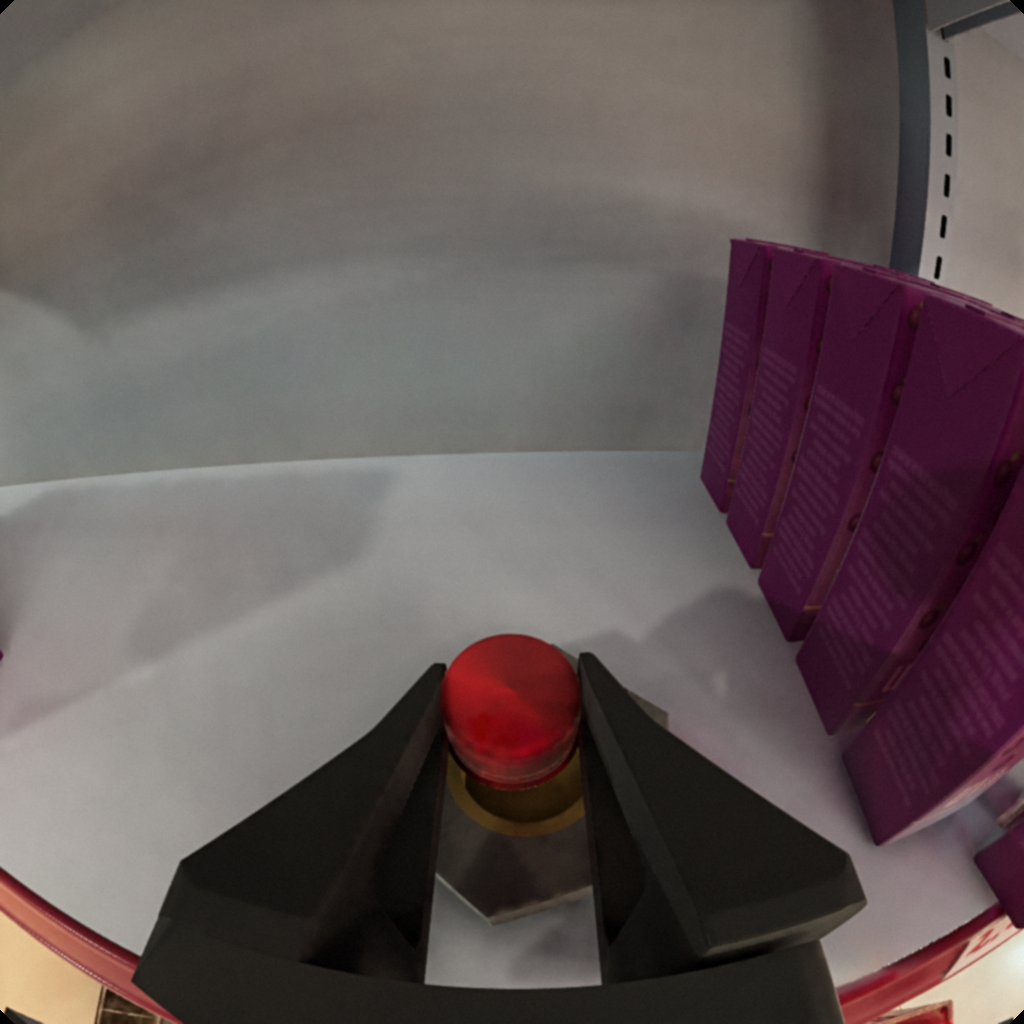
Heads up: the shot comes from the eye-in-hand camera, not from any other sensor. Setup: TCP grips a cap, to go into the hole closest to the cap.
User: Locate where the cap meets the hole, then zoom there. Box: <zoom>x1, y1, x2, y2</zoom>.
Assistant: <zoom>350, 600, 650, 900</zoom>
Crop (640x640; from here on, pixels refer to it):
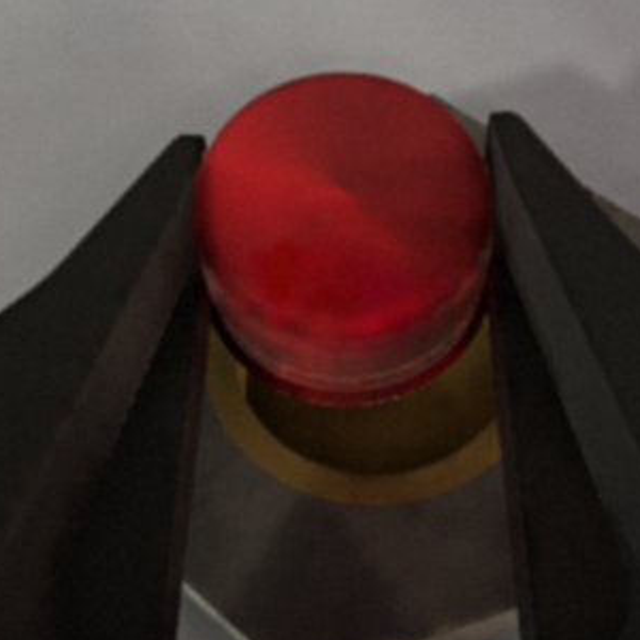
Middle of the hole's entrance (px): (375, 346)
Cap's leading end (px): (347, 271)
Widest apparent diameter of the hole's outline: 281 px
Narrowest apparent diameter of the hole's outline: 241 px
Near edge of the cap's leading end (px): (351, 408)
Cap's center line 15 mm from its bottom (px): (344, 218)
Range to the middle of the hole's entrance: 14.0 cm
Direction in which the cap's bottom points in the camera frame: [0.02, 0.73, 0.69]
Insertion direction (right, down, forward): [0.03, 0.82, 0.57]
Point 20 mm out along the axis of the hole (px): (374, 270)
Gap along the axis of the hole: 20.0 mm
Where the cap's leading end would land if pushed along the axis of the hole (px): (351, 347)
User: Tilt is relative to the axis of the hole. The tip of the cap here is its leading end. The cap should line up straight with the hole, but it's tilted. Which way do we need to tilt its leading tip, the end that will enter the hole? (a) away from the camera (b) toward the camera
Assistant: b
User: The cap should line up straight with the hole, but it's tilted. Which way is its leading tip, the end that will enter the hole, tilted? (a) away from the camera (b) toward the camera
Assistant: a
